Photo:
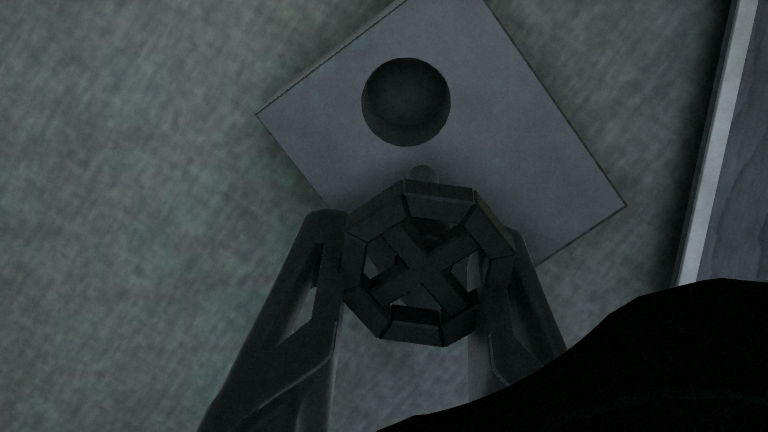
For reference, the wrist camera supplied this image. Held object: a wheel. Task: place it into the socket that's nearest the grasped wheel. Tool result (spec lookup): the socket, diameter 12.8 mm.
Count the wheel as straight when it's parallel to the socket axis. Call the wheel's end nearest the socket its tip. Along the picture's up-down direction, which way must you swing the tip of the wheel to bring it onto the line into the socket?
Downward
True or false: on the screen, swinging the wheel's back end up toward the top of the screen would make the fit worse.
False
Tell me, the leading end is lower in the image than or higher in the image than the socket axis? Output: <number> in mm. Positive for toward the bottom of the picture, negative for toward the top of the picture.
+10
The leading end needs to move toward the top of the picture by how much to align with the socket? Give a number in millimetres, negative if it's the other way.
+10
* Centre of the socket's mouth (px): (405, 102)
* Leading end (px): (422, 172)
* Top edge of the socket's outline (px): (406, 57)
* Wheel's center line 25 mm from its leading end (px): (424, 262)
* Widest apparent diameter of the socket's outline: 90 px
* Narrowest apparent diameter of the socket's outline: 88 px
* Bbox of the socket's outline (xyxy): [361, 57, 450, 146]
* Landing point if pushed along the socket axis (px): (422, 168)
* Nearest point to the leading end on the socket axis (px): (405, 105)
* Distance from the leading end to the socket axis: 10 mm
